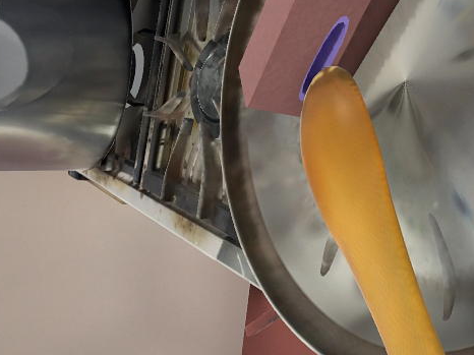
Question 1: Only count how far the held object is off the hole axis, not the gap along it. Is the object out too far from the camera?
No
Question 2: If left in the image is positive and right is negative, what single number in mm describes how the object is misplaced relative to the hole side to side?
+8.7 mm
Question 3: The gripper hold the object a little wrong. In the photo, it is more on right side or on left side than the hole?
Left side
